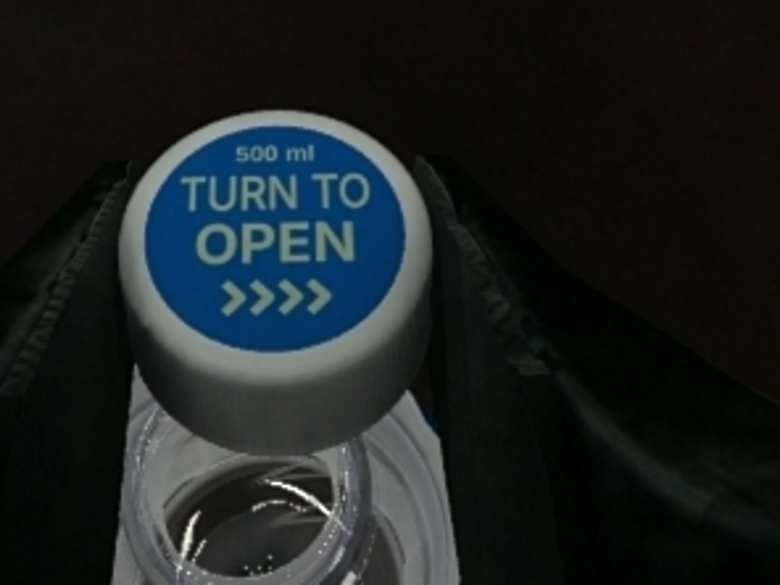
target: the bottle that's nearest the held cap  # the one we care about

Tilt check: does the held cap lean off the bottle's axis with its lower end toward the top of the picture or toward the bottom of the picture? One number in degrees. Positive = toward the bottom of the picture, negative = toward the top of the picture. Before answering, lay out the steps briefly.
Lower end at [279, 309]
10 mm back along its center line: [276, 258]
If it were straight, that would be at [277, 281]
The difference has a component of 23.7 px toward the top of the picture
At about 10.13 px/mm, that's 23.7 / 10.13 = 2.3 mm
Its rear end leans asin(2.3 / 10) = 13° that way, so its lower end points toward the bottom of the picture
Answer: 13

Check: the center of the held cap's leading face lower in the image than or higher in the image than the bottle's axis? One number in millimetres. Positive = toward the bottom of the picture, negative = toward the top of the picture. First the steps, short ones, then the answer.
Lower end at [279, 309], bottle at [241, 471]
Gap along the axis ≈ 21.8 mm
Pushed straight on, it lands at [282, 360]
Its miss has a component of 110.5 px toward the top of the picture
Scale that way ≈ 9.05 px/mm
Offset = 110.5 / 9.05 = 12.2 mm
Answer: -12.2

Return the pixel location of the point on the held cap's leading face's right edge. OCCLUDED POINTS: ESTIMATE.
[430, 308]

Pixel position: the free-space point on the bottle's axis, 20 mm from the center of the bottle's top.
[233, 437]

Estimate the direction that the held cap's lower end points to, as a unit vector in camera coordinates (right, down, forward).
[0.02, 0.69, 0.72]

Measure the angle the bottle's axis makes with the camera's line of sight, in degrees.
9°

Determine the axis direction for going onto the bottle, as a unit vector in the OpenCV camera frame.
[0.01, 0.50, 0.86]

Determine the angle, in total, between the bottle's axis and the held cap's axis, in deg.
14°
